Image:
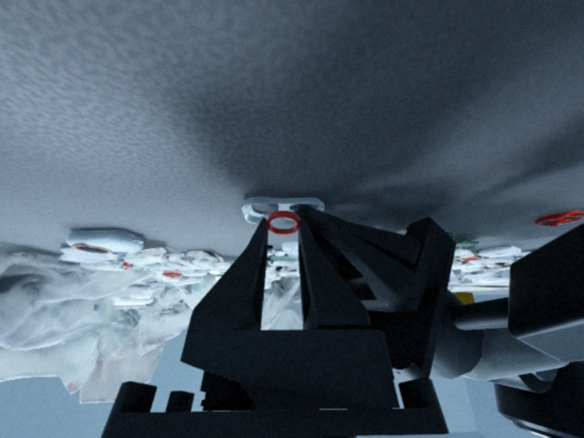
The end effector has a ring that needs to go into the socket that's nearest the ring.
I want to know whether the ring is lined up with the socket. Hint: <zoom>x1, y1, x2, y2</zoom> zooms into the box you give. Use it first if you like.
<zoom>200, 120, 360, 280</zoom>
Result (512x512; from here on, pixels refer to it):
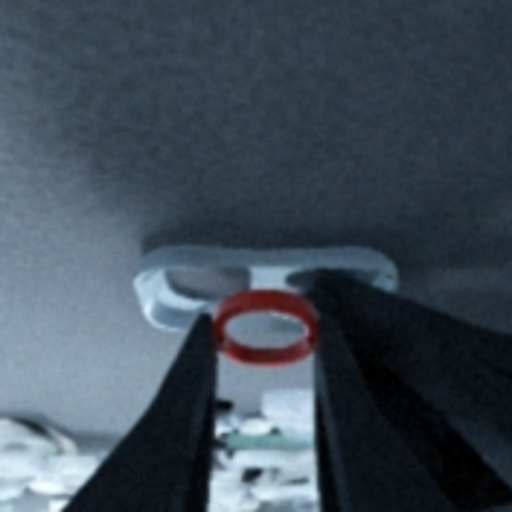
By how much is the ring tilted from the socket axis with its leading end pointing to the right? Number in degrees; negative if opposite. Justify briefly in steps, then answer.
Leading end at (265,322)
10 mm back along its center line: (265,366)
If it were straight, that would be at (265,368)
The difference has a component of 0.6 px to the left
At about 4.95 px/mm, that's 0.6 / 4.95 = 0.1 mm
Its back end leans asin(0.1 / 10) = 1° that way, so its leading end points to the right
Answer: 1
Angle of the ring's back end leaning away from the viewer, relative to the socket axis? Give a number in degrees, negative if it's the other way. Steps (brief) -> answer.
Leading end at (265,322)
10 mm back along its center line: (265,366)
If it were straight, that would be at (265,368)
The difference has a component of 1.7 px toward the viewer
At about 1.45 px/mm, that's 1.7 / 1.45 = 1.2 mm
Its back end leans asin(1.2 / 10) = 7° that way, so its leading end points away from the viewer
Answer: -7
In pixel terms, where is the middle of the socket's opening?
(266,301)
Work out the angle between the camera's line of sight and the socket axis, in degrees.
68
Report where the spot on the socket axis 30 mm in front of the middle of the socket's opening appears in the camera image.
(266,442)
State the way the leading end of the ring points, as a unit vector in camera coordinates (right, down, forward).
[-0.01, -0.88, 0.47]
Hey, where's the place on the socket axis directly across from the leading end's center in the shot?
(266,325)
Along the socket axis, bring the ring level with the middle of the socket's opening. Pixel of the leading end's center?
(265,297)
